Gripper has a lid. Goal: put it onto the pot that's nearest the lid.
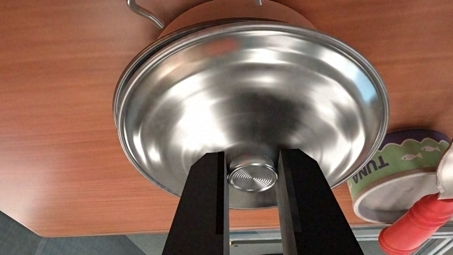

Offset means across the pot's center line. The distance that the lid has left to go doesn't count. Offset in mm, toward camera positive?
5 mm

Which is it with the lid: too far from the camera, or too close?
Too close to the camera, 5 mm.

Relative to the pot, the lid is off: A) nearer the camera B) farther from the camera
A

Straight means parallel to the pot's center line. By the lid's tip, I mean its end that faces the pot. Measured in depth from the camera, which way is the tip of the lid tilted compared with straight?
Away from the camera

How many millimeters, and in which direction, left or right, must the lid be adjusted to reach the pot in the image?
4 mm, left

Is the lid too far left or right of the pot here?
right

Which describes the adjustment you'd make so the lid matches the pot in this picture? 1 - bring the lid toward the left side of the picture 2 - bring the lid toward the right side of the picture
1
